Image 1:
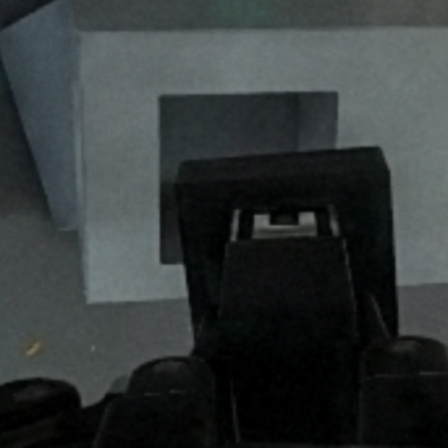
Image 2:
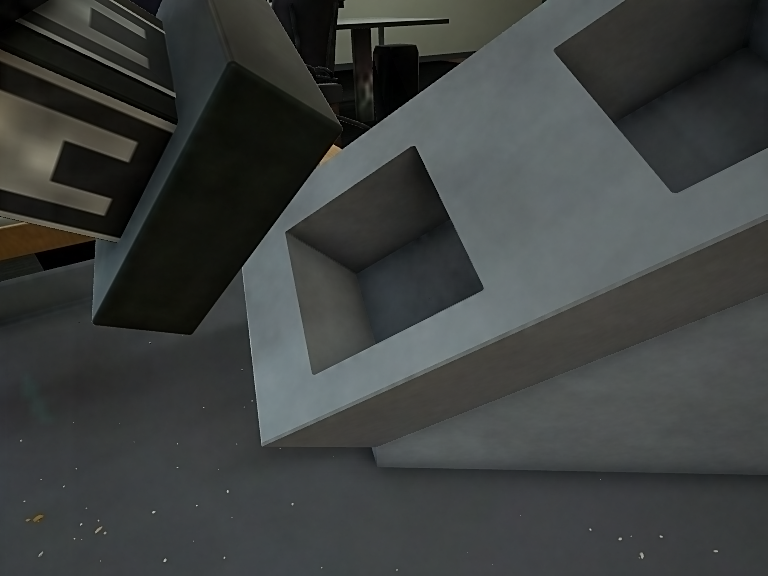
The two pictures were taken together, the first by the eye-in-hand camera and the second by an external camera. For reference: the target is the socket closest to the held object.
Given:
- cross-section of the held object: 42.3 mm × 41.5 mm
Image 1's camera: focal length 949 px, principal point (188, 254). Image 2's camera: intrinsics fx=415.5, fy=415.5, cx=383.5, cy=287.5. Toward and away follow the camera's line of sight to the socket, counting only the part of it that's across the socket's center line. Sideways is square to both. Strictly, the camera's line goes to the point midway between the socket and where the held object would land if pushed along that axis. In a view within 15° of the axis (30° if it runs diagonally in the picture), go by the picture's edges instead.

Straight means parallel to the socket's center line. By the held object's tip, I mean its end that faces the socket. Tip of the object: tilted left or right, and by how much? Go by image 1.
Right by 12°

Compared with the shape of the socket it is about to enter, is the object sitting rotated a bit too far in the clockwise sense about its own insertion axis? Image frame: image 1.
No

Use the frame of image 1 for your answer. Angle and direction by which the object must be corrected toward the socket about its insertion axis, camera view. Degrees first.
7° clockwise

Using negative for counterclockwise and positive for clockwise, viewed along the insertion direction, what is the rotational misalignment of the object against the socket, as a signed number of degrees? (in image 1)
-7°
